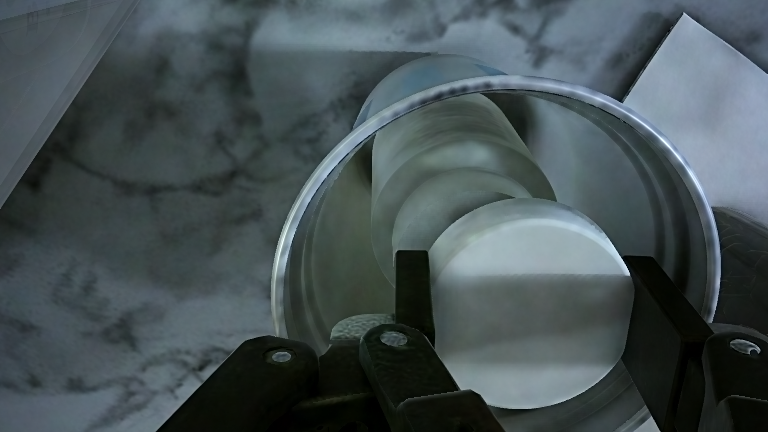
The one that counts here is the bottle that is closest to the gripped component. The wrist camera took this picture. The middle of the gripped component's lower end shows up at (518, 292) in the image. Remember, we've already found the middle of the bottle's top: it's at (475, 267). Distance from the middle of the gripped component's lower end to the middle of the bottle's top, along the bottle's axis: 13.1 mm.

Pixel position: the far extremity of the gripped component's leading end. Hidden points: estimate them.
(544, 374)
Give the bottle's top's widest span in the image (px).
166 px
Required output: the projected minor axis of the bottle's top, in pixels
147 px
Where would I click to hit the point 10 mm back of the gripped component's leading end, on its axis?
(526, 313)
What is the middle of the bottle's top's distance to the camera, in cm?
18.2 cm
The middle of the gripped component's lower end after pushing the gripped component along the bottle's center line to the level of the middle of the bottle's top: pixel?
(508, 267)
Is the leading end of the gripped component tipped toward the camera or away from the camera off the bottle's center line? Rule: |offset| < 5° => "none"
none
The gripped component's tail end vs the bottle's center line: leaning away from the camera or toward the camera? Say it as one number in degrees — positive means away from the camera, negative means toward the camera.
0
